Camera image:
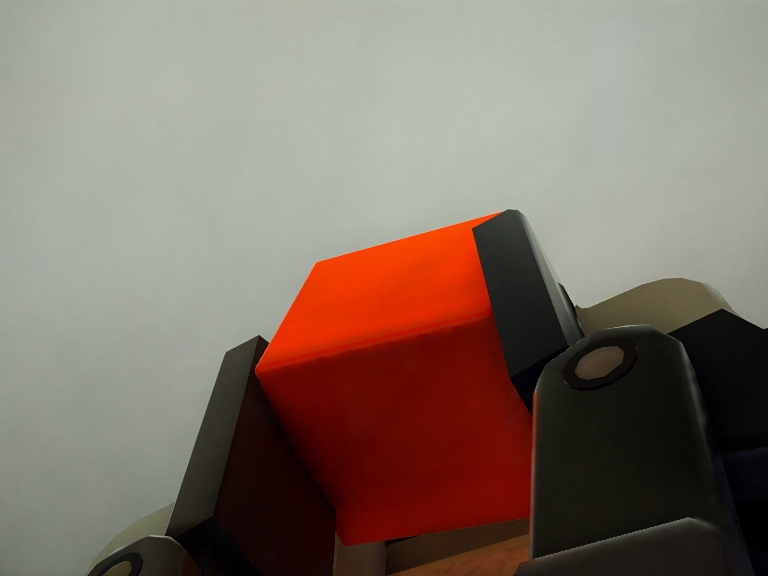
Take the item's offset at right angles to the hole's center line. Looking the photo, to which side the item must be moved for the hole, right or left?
Left
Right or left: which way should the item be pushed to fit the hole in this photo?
It should be pushed to the left.
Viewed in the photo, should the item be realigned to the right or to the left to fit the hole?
Left
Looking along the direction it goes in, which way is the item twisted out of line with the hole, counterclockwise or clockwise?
It's twisted 11° clockwise out of line.
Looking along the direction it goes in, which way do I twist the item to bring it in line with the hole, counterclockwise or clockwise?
Twist it 11° counterclockwise.
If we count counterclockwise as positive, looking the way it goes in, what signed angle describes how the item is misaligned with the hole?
-11°
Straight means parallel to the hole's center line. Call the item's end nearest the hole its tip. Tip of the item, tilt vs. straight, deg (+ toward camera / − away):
-5°
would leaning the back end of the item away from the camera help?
yes
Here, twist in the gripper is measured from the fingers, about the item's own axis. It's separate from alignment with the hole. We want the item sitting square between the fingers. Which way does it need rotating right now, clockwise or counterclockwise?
It needs rotating counterclockwise, by 10°.
